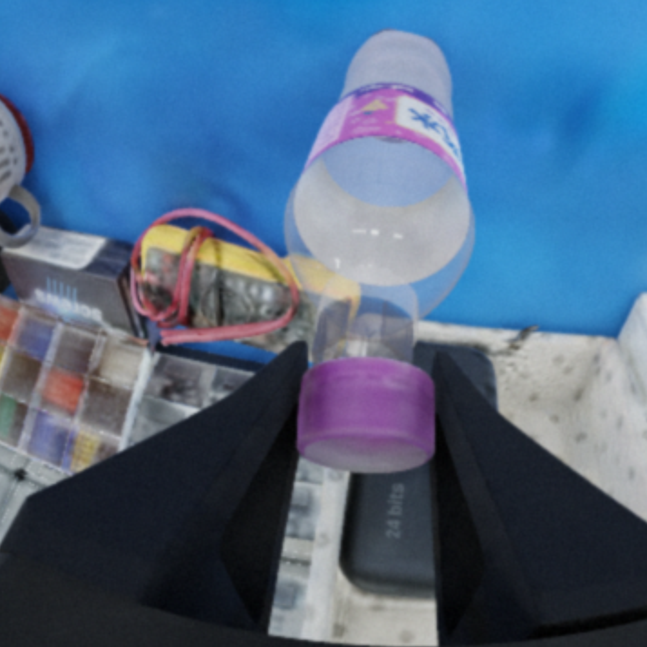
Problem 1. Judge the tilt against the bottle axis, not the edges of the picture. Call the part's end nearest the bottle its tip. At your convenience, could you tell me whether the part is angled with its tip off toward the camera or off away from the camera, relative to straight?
Toward
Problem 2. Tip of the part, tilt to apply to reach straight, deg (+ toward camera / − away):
-11°
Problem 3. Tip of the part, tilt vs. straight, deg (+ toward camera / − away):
11°
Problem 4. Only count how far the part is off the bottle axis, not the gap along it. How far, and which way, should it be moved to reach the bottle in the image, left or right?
1.9 mm left
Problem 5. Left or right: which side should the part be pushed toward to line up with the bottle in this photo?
left
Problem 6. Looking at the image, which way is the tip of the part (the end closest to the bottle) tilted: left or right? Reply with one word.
left
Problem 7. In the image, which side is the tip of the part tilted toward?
Left
